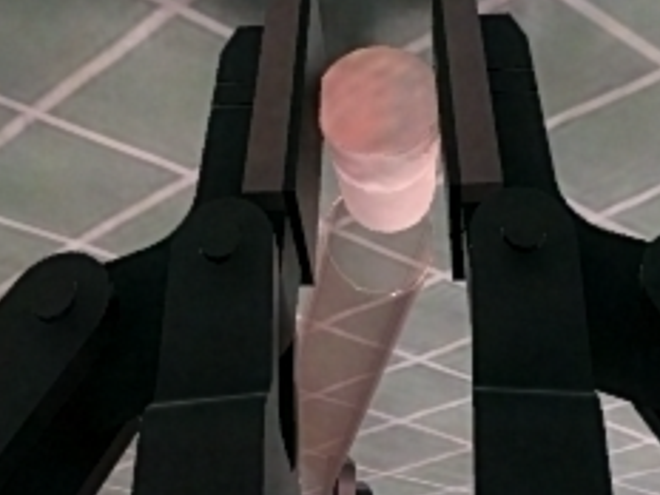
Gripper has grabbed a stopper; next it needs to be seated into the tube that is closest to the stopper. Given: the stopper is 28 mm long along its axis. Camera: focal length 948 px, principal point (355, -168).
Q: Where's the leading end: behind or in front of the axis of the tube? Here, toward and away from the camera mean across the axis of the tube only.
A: behind
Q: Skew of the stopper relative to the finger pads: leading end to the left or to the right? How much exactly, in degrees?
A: 0 deg
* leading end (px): (388, 189)
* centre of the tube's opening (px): (379, 235)
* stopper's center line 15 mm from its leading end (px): (383, 142)
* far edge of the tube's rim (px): (394, 188)
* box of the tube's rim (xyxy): [326, 184, 431, 291]
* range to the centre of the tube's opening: 17.6 cm
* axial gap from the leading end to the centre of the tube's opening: 2.8 mm
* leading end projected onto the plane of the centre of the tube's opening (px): (385, 197)
